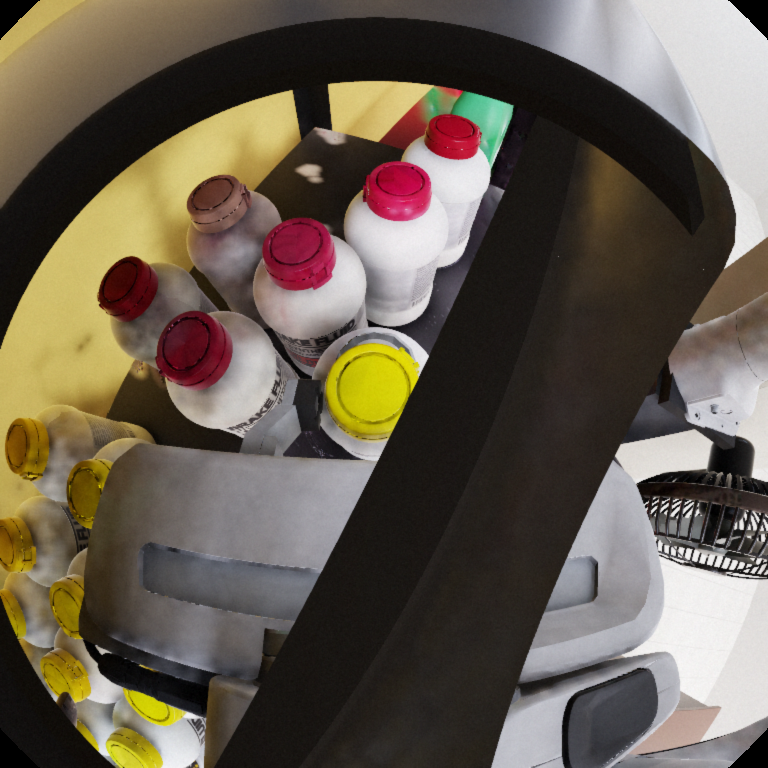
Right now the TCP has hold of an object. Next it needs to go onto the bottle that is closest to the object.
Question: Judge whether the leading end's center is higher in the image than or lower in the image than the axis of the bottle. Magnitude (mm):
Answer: 13.0 mm lower
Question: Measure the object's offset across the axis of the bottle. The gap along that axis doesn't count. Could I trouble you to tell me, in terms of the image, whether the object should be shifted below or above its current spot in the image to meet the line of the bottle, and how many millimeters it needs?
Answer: Above, 13.0 mm
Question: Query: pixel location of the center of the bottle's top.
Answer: [375, 368]
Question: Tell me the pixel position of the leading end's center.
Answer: [374, 394]
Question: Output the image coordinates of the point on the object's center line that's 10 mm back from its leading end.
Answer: [374, 389]
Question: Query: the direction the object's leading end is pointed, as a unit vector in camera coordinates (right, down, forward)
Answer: [-0.03, 0.24, 0.97]
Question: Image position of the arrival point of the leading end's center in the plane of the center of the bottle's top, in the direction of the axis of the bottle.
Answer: [374, 395]
